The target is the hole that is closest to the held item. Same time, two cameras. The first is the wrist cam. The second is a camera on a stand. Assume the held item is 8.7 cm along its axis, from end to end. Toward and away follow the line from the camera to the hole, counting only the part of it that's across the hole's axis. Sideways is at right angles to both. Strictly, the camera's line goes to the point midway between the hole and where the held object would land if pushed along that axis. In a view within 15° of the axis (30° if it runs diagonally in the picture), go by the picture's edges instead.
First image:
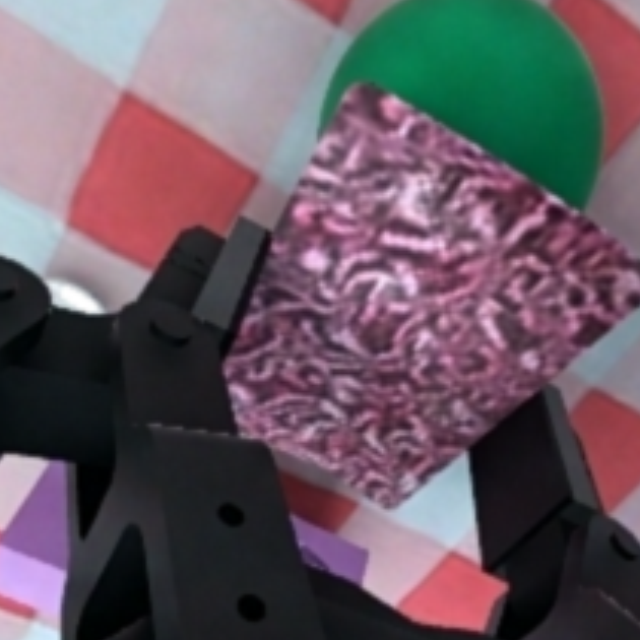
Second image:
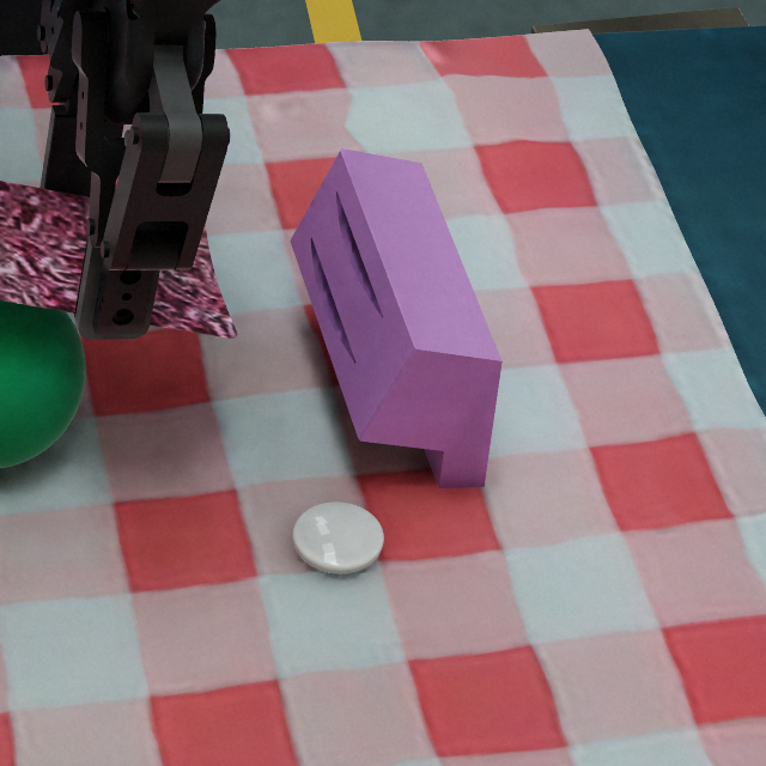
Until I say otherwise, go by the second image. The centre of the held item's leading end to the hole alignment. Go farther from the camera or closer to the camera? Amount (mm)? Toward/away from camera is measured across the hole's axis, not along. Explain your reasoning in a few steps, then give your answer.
The second image: leading end at (219, 281), hole at (329, 305)
The first image: leading end at (290, 458), hole at (241, 520)
Let g be the gap along the axis, d the offset away from the second image's camera, and s the offset downward in the second image
s ≈ -2.5 mm
In the second image it looks 35.9 mm out along the axis: 0.89 g + 0.46 d = 35.9
In the first image it looks 0.3 mm across the axis (right is positive): 0.58 d - 0.82 s = 0.3
Solving: g = 41.9 mm, d = -3.0 mm
Answer: 3.0 mm farther
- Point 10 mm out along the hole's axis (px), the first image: (253, 505)
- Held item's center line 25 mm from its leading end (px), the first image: (337, 403)
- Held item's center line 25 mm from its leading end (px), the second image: (148, 268)
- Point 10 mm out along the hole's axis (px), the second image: (302, 301)
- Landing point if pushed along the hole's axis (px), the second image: (334, 298)
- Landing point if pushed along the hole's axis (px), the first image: (235, 530)
